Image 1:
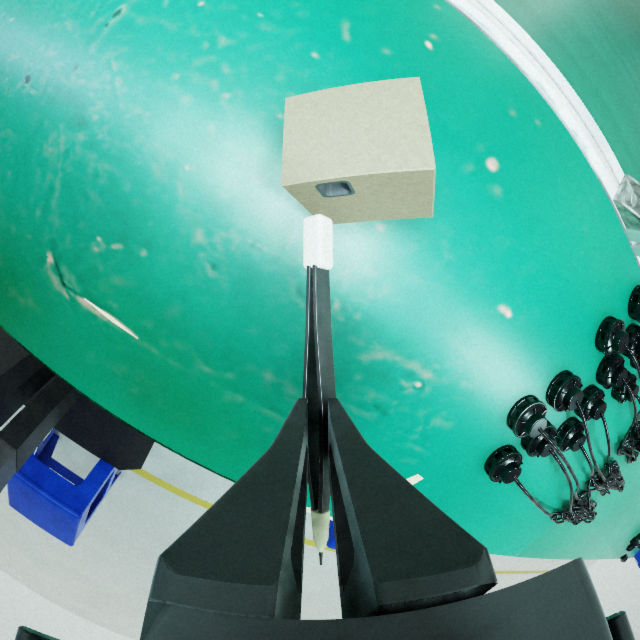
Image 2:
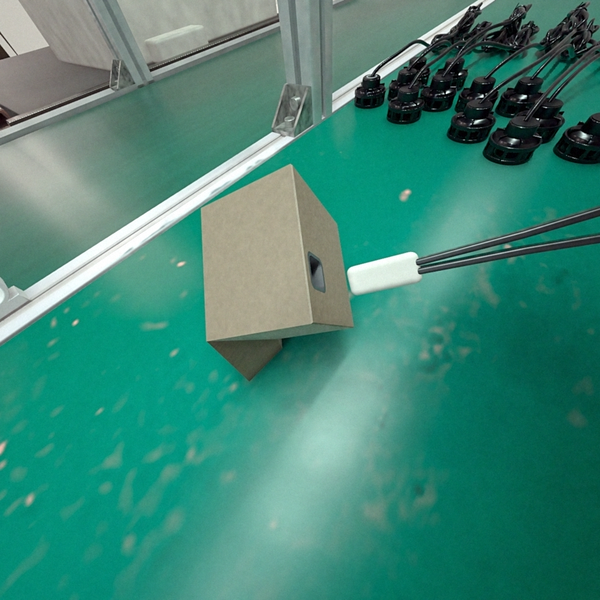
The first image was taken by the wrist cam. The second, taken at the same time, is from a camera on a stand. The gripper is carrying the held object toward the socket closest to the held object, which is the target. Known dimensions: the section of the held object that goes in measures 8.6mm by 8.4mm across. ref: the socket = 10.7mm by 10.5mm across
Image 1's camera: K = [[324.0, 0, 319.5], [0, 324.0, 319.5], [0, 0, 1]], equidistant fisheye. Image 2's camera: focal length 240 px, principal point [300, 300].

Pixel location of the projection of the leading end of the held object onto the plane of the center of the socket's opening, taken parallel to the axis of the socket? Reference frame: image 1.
[317, 189]

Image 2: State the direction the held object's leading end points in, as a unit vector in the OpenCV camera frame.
[-0.89, 0.19, 0.41]

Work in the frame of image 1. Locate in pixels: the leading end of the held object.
[317, 217]

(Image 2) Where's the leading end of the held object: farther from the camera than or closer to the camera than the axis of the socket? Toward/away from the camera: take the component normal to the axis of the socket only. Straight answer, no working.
Closer

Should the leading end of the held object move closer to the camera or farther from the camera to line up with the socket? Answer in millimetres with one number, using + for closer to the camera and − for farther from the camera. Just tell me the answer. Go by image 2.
-3.9

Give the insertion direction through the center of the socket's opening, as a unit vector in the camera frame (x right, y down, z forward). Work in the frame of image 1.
[0.00, -1.00, 0.03]

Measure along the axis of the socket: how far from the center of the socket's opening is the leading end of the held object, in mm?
11.2 mm

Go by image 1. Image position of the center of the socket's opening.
[335, 189]

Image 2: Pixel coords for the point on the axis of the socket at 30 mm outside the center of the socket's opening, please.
[414, 247]

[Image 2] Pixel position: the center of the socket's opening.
[317, 272]

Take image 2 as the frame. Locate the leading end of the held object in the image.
[350, 281]

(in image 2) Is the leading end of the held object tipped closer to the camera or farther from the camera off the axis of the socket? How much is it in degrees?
1° closer

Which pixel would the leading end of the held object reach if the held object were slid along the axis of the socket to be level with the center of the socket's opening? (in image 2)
[317, 289]

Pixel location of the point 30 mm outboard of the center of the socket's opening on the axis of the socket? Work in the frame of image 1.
[336, 269]

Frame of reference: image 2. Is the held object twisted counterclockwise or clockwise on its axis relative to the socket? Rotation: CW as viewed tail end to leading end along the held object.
Counterclockwise

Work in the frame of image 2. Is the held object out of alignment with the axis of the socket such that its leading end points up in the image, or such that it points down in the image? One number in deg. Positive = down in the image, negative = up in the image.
0
